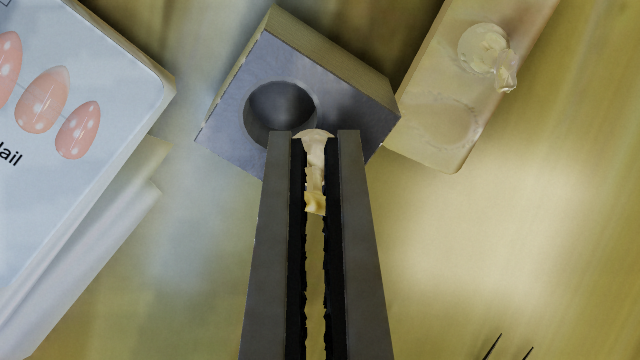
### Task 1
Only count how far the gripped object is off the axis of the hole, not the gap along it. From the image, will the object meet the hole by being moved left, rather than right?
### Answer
Yes
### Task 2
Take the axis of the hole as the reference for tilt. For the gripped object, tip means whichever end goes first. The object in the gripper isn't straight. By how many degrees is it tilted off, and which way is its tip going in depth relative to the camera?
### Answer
5°, tip toward the camera
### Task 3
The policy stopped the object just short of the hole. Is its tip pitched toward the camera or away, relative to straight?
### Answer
Its tip is pitched toward the camera.
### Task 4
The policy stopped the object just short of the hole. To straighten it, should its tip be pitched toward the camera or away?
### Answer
Its tip should be pitched away from the camera.
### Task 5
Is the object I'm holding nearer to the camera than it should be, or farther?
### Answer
It's farther than it should be.
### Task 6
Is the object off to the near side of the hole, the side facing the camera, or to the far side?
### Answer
far
